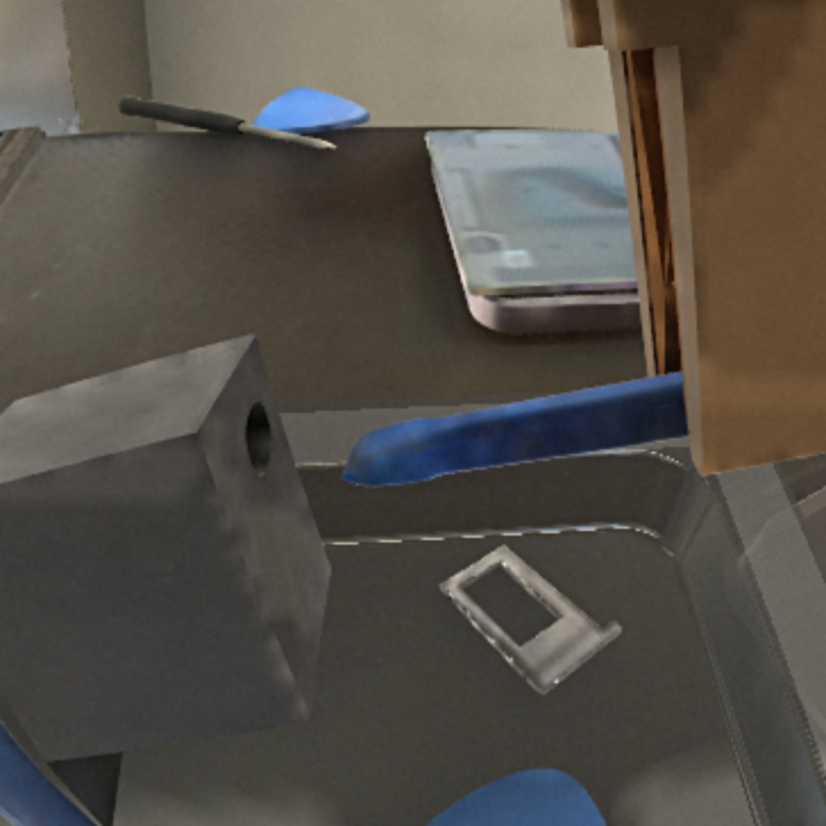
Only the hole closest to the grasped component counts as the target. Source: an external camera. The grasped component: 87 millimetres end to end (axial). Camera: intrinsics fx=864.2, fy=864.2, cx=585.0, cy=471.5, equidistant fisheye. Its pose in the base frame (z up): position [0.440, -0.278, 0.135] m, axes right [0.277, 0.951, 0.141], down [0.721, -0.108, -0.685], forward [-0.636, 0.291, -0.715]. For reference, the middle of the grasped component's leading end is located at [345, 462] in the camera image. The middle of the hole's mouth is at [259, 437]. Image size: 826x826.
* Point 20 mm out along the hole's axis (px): [469, 389]
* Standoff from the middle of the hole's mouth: 7.0 mm
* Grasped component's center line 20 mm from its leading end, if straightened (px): [553, 417]
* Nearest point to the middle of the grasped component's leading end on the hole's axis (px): [331, 420]
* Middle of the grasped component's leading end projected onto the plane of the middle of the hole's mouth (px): [275, 478]
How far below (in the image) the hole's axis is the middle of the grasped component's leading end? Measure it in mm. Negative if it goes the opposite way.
4.0
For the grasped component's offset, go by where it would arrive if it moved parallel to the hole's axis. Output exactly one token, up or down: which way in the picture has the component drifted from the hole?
down
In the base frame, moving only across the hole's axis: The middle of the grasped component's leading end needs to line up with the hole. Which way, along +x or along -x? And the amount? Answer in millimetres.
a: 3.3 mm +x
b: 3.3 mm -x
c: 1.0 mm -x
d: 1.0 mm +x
c
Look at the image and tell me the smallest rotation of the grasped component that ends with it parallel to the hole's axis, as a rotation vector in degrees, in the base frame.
[1, 0, 1]
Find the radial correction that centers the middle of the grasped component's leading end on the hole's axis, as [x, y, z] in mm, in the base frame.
[-1.0, -1.0, 4.6]
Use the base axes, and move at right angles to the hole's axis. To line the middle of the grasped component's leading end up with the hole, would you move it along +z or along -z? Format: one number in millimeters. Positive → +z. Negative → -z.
4.6
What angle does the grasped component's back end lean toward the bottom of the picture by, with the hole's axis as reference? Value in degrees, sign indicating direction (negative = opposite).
1
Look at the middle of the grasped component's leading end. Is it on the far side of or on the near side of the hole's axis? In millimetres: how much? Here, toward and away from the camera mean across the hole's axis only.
2.6 mm to the far side
